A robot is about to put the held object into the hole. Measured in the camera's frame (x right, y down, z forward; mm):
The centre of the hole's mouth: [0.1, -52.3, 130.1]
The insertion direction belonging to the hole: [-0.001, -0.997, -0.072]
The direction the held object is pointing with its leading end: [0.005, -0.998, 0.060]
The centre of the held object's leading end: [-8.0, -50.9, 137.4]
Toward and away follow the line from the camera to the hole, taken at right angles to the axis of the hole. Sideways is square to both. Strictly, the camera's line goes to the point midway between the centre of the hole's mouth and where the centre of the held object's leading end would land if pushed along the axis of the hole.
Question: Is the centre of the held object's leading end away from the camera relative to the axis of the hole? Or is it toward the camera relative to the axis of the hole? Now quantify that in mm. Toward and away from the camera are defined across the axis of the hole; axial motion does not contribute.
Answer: 7.3 mm away

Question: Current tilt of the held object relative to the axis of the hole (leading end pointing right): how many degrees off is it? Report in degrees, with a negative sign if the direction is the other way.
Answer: +1

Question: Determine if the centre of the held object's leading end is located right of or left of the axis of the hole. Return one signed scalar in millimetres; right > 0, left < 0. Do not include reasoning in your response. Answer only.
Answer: -7.9

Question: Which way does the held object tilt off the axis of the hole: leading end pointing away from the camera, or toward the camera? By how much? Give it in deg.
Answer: 8° away
